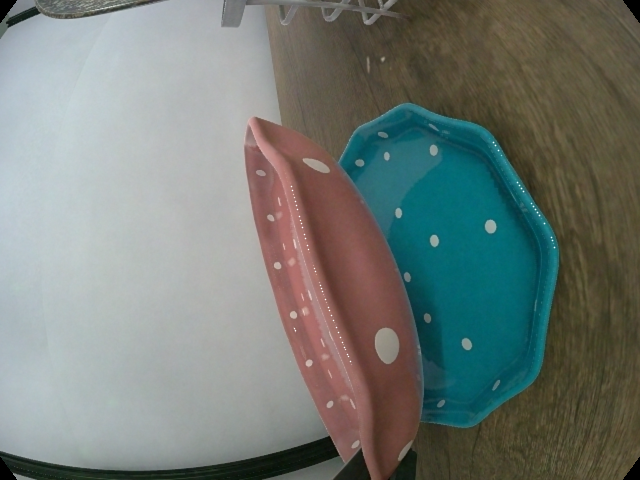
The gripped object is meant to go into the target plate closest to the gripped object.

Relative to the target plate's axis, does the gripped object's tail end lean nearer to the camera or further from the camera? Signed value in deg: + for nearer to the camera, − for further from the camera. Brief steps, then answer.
Leading end at (329, 299)
20 mm back along its center line: (295, 310)
If it were straight, that would be at (295, 306)
The difference has a component of 1.4 px further from the camera
At about 0.48 px/mm, that's 1.4 / 0.48 = 2.9 mm
Its tail end leans asin(2.9 / 20) = 8° that way, so its leading end points nearer to the camera
So: -8

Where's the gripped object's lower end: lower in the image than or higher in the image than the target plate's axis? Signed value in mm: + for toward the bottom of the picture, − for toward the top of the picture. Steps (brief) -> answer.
Leading end at (329, 299), target plate at (391, 276)
Gap along the axis ≈ 39.2 mm
Pushed straight in, it lands at (385, 285)
Its miss has a component of 7.9 px toward the bottom of the picture
Scale that way ≈ 1.6 px/mm
Offset = 7.9 / 1.6 = 4.9 mm
So: 4.9

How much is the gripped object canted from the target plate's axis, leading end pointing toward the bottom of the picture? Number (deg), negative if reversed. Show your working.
Leading end at (329, 299)
20 mm back along its center line: (295, 310)
If it were straight, that would be at (295, 306)
The difference has a component of 4.2 px toward the bottom of the picture
At about 1.82 px/mm, that's 4.2 / 1.82 = 2.3 mm
Its tail end leans asin(2.3 / 20) = 7° that way, so its leading end points toward the top of the picture
So: -7

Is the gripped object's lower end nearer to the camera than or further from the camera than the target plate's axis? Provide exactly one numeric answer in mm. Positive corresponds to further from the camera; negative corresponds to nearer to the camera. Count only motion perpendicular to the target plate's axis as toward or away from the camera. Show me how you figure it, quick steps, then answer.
Leading end at (329, 299), target plate at (391, 276)
Gap along the axis ≈ 39.2 mm
Pushed straight in, it lands at (385, 285)
Its miss has a component of 7.7 px further from the camera
Scale that way ≈ 0.93 px/mm
Offset = 7.7 / 0.93 = 8.3 mm
So: 8.3
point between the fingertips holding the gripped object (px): (390, 446)
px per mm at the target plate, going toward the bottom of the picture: 1.6
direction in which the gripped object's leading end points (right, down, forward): [0.93, -0.26, 0.27]
